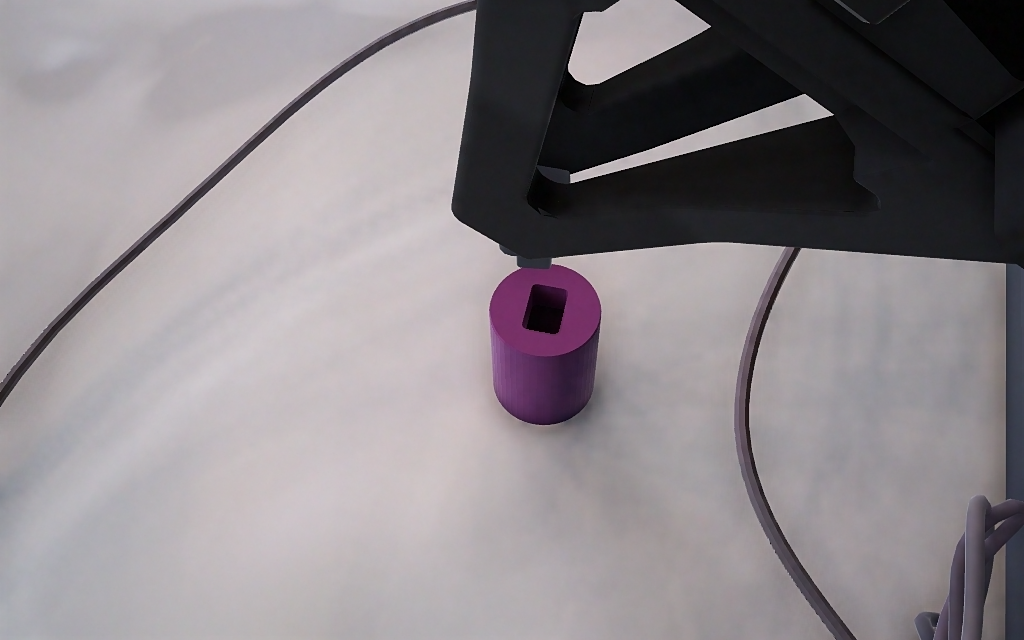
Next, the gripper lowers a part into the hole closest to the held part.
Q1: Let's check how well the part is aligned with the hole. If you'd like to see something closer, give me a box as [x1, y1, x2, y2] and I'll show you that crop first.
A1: [390, 130, 660, 400]
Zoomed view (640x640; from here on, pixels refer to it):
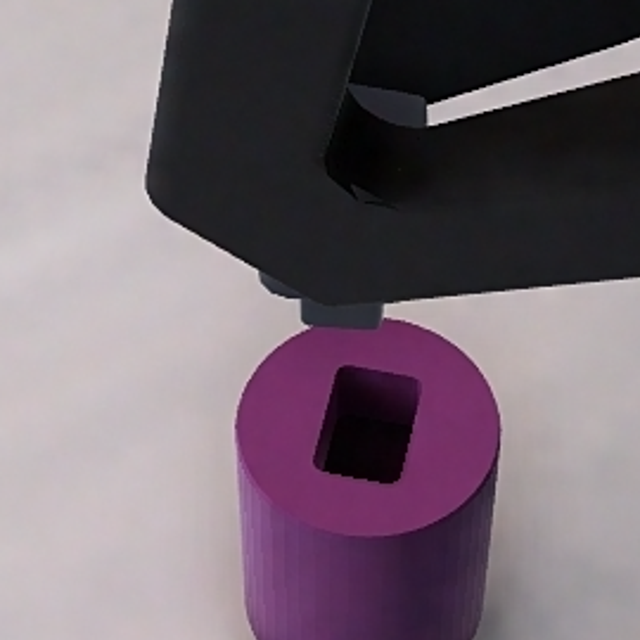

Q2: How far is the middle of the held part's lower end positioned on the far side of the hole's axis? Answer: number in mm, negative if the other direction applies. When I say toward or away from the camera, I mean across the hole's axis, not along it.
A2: -3.8

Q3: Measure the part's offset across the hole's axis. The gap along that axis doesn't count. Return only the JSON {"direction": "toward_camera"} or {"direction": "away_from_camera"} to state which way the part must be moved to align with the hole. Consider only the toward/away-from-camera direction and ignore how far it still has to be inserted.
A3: {"direction": "away_from_camera"}

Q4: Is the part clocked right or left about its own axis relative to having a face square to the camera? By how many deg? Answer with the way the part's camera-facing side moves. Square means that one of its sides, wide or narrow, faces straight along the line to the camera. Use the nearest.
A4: 5 deg left

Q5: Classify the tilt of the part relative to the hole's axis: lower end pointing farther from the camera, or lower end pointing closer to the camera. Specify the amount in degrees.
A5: 1 deg closer

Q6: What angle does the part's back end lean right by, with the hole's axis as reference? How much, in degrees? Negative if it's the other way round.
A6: -1

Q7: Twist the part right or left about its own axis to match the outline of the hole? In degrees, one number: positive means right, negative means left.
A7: -7

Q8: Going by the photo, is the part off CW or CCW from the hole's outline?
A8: It's off 7° CCW.

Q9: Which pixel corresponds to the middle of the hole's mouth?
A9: (368, 423)

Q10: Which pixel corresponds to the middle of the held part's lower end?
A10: (345, 276)

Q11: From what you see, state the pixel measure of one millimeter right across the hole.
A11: 13.2

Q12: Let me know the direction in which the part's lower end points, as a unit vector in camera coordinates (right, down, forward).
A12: [0.02, 0.55, 0.84]

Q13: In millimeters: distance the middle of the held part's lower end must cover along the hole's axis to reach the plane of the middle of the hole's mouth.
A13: 24.0 mm

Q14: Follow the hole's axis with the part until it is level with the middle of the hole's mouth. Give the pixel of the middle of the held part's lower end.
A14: (344, 466)
